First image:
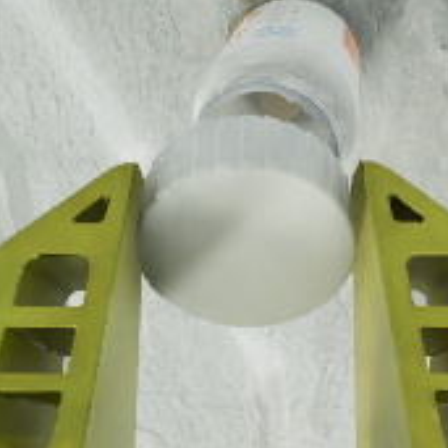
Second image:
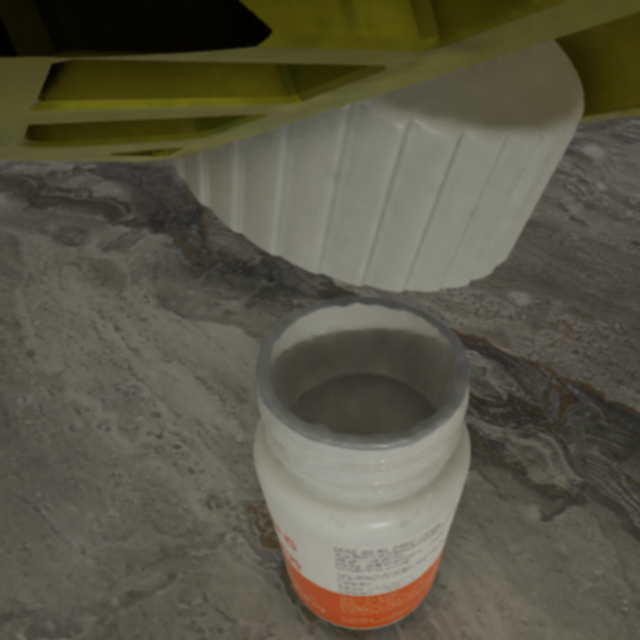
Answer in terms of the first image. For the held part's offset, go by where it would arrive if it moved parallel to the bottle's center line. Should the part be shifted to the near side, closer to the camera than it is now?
No

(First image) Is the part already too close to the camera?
Yes

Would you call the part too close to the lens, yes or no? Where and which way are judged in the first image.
Yes

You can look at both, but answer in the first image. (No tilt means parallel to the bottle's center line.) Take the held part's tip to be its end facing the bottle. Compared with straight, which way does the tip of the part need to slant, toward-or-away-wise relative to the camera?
Away from the camera

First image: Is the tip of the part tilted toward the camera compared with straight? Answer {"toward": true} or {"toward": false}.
{"toward": true}

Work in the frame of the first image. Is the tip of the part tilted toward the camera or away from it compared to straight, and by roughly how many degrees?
Toward the camera, 9°

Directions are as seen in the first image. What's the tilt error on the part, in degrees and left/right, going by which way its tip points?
11° left

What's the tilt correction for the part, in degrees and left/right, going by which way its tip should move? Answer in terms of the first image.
11° right
